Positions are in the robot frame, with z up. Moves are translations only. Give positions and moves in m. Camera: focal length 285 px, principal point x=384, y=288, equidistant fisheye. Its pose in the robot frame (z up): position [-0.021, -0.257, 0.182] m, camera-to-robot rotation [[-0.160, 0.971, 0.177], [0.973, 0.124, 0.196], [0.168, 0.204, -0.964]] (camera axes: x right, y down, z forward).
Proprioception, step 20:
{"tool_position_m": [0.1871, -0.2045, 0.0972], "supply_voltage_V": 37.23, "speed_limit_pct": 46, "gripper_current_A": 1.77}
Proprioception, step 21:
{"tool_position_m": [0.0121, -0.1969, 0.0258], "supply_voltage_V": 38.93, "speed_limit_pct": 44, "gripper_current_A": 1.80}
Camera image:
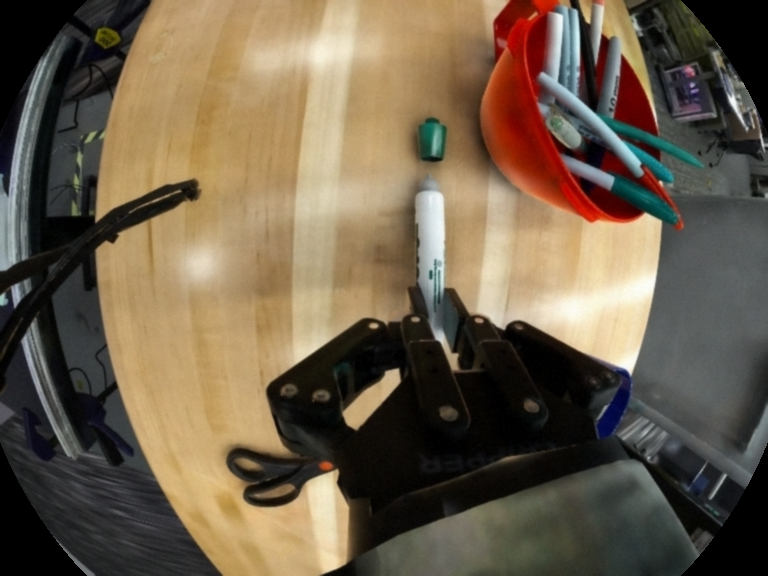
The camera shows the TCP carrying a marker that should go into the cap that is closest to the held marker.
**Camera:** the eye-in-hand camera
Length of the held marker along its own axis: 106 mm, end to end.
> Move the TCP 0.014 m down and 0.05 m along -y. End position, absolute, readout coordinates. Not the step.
[0.0121, -0.2469, 0.0118]
